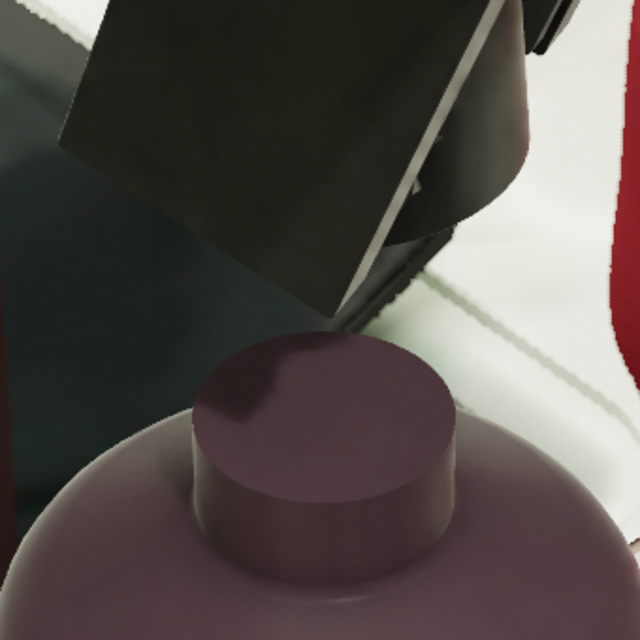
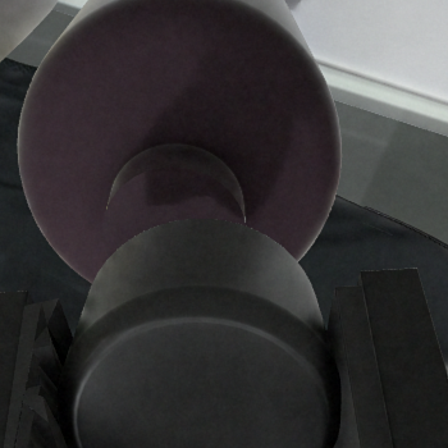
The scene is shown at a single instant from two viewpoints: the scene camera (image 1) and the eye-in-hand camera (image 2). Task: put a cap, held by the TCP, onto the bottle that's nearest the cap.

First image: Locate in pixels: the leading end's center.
(350, 150)

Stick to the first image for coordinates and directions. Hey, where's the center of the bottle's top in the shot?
(324, 413)

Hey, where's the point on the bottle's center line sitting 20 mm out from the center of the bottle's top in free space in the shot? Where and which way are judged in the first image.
(325, 253)

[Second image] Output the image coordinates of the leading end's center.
(201, 328)

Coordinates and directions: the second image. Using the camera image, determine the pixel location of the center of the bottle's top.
(174, 236)

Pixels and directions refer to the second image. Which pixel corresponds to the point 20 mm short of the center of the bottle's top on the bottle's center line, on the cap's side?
(169, 297)

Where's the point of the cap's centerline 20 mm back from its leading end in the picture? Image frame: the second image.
(199, 411)

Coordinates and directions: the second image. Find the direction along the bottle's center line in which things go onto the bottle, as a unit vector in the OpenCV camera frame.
[0.01, -0.62, 0.79]

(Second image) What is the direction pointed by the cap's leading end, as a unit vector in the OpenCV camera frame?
[0.02, -0.53, 0.85]

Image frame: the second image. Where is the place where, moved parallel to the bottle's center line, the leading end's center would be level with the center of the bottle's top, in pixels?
(202, 235)

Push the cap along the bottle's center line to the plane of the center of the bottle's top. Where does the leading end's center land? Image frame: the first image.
(347, 383)

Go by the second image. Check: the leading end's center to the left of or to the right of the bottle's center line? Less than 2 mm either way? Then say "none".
Right

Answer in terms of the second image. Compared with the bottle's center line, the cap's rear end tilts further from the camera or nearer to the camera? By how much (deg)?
Nearer, 6°

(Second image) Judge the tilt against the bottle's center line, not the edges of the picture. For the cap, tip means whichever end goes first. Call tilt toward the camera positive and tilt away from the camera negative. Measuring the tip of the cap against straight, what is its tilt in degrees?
-6°

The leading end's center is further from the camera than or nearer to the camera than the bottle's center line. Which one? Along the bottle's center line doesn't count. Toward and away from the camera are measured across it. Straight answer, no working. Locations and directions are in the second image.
Nearer

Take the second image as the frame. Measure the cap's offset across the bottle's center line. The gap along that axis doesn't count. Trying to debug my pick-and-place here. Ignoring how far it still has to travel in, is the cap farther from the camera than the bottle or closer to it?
Closer

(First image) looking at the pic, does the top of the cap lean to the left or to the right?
left

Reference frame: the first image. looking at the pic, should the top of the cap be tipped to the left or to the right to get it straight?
right

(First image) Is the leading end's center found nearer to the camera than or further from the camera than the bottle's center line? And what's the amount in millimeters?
Further, 5 mm

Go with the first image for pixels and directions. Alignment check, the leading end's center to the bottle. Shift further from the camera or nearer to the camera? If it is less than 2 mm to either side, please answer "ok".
Nearer
